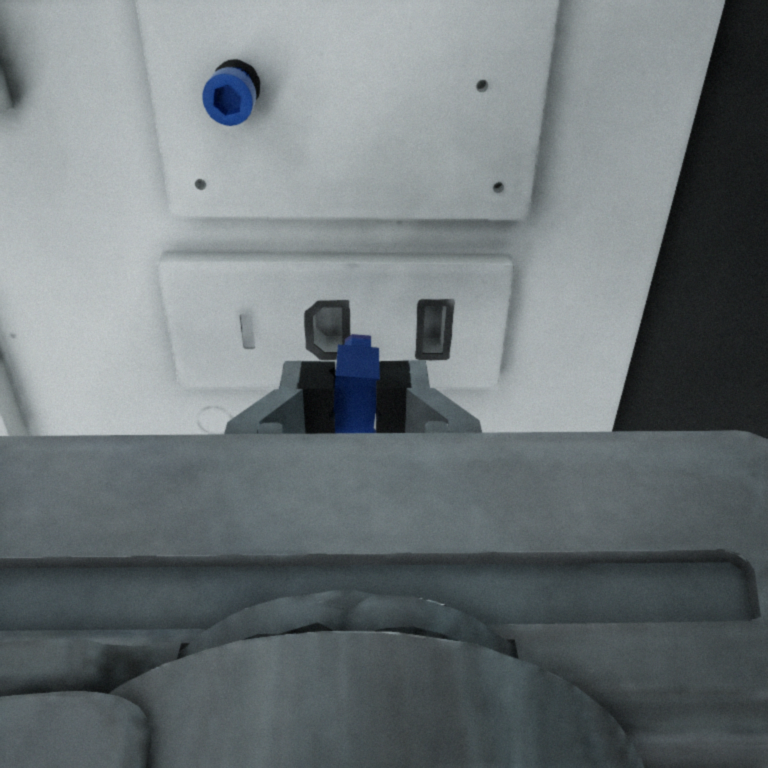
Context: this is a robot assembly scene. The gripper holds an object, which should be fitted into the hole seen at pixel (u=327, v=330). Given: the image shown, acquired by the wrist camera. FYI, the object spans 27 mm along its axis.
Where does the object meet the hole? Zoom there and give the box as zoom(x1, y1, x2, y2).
zoom(240, 220, 470, 450)
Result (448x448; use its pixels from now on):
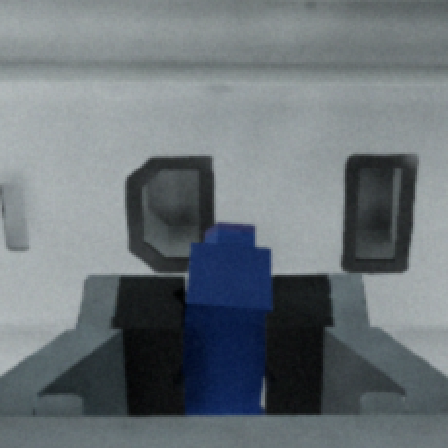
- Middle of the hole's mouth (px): (171, 215)
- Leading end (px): (225, 268)
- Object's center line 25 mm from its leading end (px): (223, 360)
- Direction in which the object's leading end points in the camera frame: [-0.02, -0.56, 0.83]
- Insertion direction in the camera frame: [-0.02, -0.58, 0.81]
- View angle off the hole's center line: 31.3 deg
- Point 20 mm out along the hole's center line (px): (166, 278)
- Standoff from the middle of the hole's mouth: 25.3 mm
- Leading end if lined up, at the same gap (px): (164, 296)
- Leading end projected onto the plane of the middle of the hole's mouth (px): (227, 188)
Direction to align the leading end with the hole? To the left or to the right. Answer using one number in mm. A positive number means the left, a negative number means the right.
9.6
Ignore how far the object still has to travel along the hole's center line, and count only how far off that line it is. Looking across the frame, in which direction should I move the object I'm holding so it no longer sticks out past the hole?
To the left.
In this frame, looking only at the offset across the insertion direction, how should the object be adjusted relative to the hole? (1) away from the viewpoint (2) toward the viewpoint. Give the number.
1
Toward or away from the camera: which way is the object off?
Toward the camera
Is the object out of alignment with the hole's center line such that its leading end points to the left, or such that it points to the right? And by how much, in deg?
Right, 0.3 deg
